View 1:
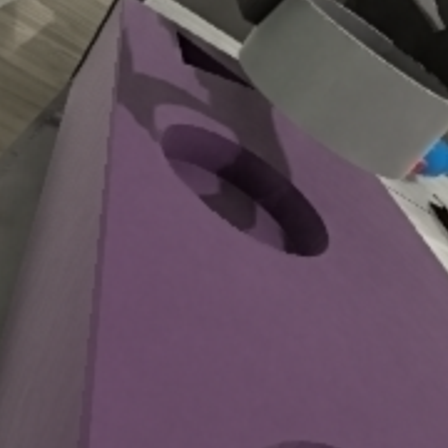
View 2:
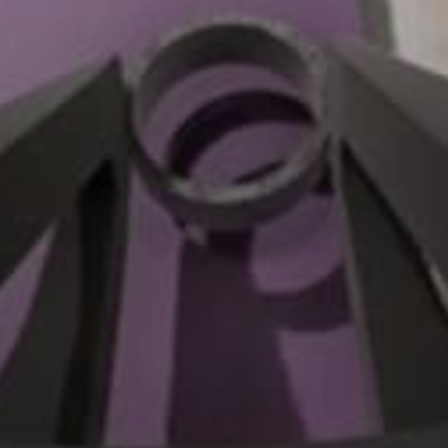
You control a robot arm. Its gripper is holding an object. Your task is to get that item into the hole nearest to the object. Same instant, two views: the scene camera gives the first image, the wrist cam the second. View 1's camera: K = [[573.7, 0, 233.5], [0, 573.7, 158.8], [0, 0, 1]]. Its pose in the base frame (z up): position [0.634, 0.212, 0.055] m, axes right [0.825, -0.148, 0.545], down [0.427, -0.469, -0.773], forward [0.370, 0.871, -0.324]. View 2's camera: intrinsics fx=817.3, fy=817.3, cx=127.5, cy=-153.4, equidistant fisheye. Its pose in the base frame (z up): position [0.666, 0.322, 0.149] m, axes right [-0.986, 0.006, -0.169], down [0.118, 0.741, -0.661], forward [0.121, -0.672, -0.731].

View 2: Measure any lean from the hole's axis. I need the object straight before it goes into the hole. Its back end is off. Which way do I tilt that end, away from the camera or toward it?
Toward the camera.

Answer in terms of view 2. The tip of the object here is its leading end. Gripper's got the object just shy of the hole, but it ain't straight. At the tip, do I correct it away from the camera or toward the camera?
Away

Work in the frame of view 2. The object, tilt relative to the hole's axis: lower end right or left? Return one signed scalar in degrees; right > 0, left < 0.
-1
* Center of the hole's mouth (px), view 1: [247, 185]
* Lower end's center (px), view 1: [323, 109]
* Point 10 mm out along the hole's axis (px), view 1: [288, 128]
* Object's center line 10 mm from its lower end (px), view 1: [371, 47]
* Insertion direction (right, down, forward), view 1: [-0.55, 0.77, 0.32]
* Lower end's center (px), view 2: [230, 137]
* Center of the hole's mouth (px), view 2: [251, 171]
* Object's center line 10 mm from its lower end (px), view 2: [225, 104]
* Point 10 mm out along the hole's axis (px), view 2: [249, 148]
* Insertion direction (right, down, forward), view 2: [0.17, 0.66, 0.73]
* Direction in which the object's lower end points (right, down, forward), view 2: [0.16, 0.71, 0.68]
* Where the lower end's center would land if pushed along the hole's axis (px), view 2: [236, 171]
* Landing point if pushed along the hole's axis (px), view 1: [261, 192]

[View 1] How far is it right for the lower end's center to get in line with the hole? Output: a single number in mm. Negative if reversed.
-2.2

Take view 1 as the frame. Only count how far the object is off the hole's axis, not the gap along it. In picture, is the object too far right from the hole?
Yes
